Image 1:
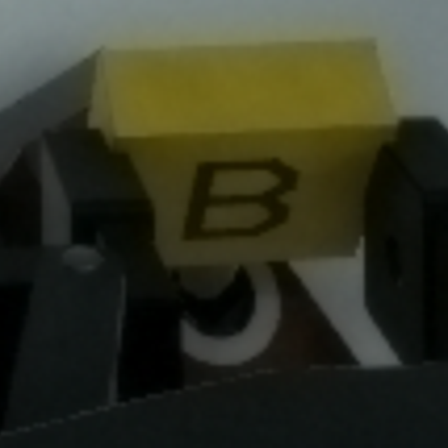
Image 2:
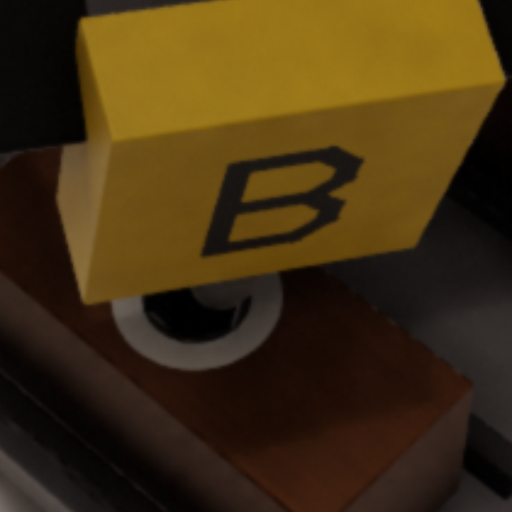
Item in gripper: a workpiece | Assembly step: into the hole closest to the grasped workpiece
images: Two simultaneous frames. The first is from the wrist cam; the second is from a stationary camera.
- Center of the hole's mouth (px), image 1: [213, 292]
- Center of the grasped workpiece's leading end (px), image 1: [202, 277]
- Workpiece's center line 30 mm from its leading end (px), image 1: [240, 115]
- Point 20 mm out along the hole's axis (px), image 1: [277, 228]
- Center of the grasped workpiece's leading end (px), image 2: [217, 285]
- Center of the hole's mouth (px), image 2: [196, 296]
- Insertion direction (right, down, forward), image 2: [0.03, 0.48, 0.88]
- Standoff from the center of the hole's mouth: 2.0 mm
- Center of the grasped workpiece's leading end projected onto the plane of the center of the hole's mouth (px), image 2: [219, 299]
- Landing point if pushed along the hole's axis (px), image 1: [196, 283]
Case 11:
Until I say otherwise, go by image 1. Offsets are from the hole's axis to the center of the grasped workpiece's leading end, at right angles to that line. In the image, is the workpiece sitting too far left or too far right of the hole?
Left
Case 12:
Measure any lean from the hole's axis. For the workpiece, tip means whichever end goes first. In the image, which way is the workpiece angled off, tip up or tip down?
Tip down
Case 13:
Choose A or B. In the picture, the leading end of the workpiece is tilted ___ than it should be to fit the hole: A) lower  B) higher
A
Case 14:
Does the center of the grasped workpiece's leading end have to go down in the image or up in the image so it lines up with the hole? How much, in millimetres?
Down, 0.8 mm
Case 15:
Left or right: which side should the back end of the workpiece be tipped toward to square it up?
Right
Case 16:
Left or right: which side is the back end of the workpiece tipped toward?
Left
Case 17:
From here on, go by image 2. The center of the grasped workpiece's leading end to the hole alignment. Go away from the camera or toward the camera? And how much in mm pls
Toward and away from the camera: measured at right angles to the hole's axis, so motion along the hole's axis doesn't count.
Away, 0.5 mm
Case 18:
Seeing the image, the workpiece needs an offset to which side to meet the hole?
The left
